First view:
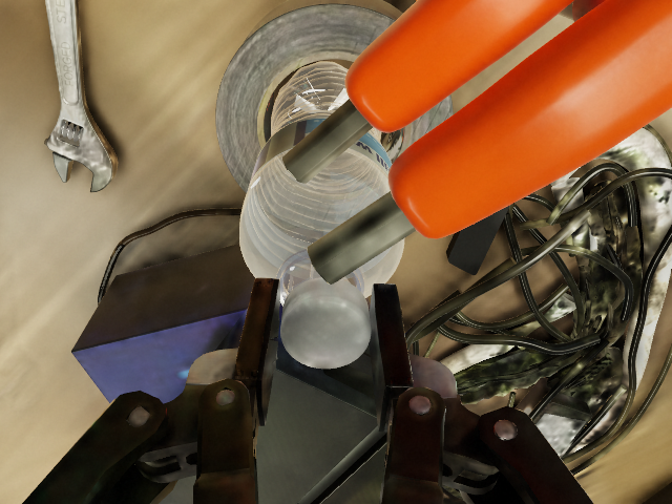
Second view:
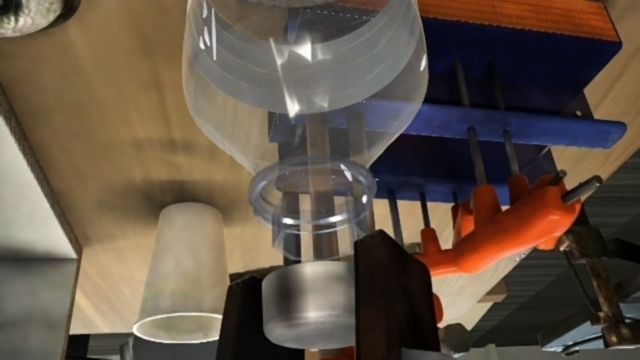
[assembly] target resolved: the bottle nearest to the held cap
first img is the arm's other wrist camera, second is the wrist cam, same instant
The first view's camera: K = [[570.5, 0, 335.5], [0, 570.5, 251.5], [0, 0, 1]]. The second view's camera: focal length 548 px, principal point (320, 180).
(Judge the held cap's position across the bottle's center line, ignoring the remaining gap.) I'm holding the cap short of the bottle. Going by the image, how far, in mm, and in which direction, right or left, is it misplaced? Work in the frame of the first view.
2.7 mm, right
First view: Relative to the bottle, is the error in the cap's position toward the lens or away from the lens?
Toward the lens
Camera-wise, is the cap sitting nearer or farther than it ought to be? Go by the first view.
nearer
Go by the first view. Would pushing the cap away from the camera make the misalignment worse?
No
